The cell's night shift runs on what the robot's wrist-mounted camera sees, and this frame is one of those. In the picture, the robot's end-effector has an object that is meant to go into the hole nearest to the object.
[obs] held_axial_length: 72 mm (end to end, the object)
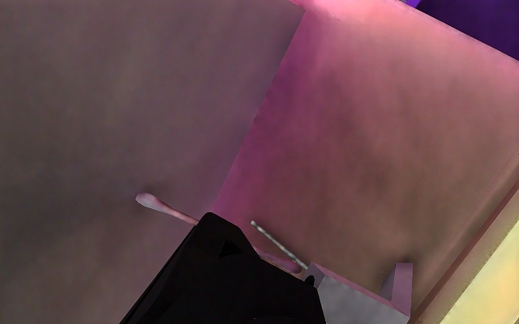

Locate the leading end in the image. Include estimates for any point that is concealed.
[300, 270]
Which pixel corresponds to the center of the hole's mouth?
[308, 284]
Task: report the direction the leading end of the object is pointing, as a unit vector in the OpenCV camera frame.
[0.76, 0.44, 0.48]
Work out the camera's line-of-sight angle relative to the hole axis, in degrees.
61 deg
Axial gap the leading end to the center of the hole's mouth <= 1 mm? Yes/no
Yes
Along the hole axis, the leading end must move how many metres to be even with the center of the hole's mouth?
0.000 m
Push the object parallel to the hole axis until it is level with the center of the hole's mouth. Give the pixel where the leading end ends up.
[301, 271]
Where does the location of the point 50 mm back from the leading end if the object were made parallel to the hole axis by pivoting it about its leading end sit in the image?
[188, 214]
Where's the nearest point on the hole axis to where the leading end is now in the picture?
[307, 284]
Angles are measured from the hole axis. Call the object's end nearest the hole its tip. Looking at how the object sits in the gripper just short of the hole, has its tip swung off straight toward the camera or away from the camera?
Its tip has swung 11° away from the camera.
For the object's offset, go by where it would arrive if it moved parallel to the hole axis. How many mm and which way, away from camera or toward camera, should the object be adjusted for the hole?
9 mm toward the camera.
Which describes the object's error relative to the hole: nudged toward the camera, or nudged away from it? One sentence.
It's nudged away from the camera.
